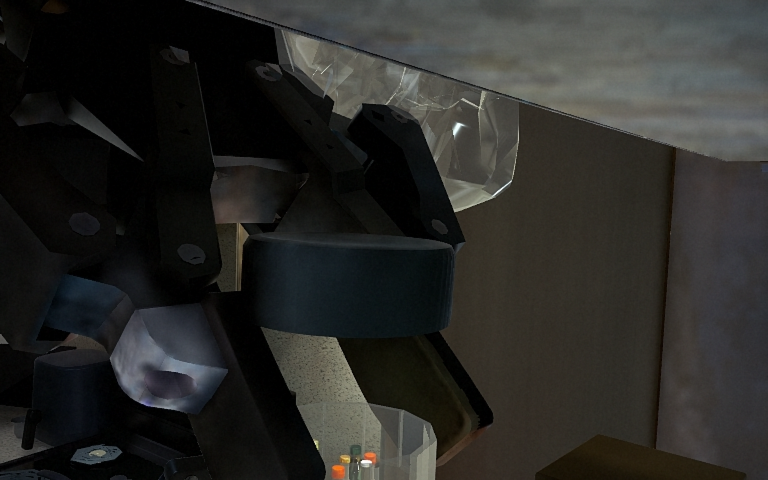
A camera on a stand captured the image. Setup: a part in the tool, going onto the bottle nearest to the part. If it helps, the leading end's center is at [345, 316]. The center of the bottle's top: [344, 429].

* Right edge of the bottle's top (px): [435, 431]
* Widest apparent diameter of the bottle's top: 181 px
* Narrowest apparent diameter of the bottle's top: 64 px
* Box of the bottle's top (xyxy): [254, 401, 435, 465]
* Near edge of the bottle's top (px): [343, 467]
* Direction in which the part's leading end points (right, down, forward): [-0.05, 1.00, 0.07]
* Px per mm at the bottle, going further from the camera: 1.8
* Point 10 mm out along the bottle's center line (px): [346, 378]
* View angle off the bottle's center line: 70°
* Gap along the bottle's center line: 21.4 mm
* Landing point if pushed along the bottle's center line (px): [341, 422]
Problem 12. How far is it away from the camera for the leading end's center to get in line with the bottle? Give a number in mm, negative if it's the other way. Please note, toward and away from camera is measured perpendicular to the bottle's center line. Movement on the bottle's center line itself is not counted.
-3.7
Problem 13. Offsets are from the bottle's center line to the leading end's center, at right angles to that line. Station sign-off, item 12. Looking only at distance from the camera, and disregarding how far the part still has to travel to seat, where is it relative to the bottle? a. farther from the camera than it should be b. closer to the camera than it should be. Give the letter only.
a
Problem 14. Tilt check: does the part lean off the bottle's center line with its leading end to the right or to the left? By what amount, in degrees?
1° left
